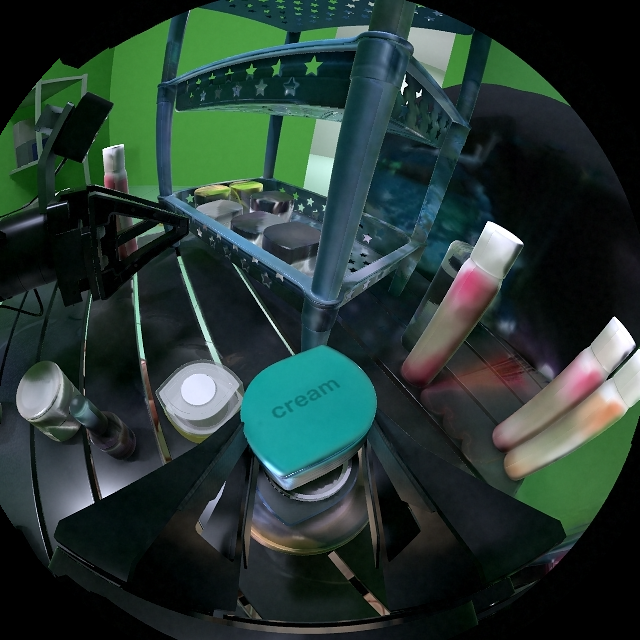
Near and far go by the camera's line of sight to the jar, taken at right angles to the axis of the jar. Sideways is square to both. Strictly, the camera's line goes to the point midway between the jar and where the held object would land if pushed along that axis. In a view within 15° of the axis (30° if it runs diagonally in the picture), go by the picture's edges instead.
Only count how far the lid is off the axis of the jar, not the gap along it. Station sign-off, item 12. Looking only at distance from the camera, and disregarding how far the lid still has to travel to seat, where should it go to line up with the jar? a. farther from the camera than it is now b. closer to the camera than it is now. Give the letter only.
b

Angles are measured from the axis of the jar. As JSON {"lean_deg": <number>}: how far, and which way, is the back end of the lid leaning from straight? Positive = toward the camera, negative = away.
{"lean_deg": -3.3}

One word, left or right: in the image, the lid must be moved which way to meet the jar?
right

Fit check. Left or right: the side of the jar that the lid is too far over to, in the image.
Left

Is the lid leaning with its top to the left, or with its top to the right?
Top to the left

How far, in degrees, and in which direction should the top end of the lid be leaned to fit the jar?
12.9° to the right

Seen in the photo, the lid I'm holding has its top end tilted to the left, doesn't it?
Yes
